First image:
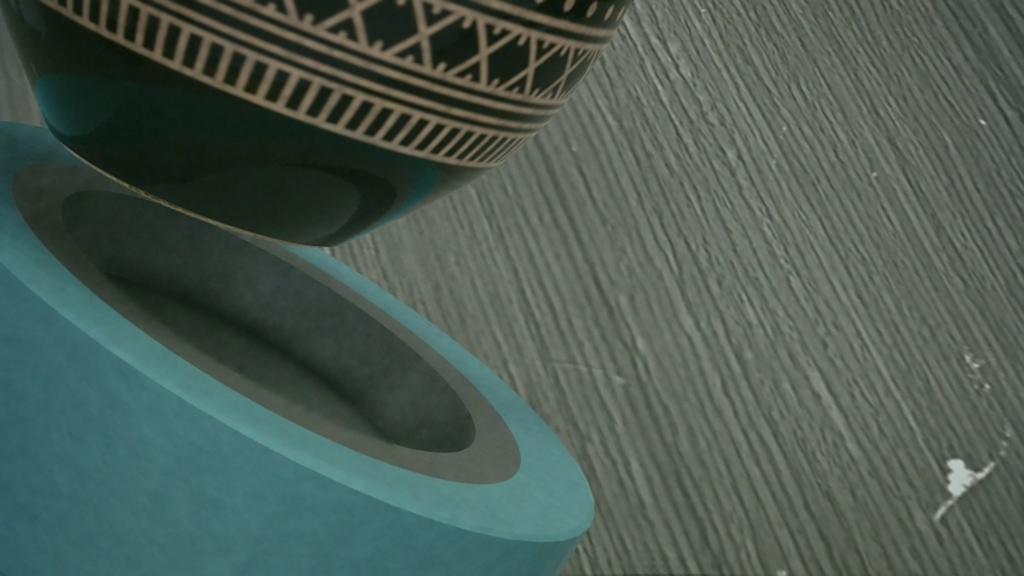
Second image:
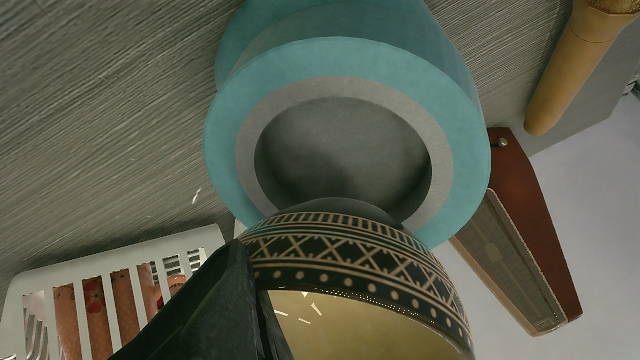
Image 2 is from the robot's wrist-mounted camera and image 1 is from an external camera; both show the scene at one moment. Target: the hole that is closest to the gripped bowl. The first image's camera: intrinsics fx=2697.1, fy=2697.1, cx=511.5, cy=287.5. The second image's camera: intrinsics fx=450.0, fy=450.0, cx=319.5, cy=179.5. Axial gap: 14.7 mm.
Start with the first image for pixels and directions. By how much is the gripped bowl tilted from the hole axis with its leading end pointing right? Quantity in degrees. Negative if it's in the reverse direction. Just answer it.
8
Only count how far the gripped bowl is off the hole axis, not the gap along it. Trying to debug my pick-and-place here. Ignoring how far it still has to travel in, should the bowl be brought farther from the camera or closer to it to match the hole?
Farther
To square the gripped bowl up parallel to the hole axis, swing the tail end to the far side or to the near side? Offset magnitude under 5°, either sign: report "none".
none
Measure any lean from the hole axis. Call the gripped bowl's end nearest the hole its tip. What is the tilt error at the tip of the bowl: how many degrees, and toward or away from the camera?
2° toward the camera
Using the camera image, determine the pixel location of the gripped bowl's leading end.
(195, 186)
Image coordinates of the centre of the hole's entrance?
(272, 317)
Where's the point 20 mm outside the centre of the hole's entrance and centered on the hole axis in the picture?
(329, 222)
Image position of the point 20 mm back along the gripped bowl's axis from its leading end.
(238, 79)
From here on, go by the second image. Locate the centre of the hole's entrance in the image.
(340, 174)
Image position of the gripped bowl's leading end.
(344, 232)
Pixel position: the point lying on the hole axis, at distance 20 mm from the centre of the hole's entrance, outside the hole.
(335, 203)
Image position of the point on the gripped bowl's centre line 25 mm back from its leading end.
(337, 278)
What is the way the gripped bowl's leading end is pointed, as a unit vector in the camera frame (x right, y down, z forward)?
[0.17, -0.74, 0.65]
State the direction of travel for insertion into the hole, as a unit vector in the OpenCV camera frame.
[0.15, -0.64, 0.75]
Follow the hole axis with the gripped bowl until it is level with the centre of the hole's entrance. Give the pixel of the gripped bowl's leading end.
(347, 211)
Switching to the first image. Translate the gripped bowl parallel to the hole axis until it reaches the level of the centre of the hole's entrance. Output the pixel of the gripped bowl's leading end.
(154, 257)
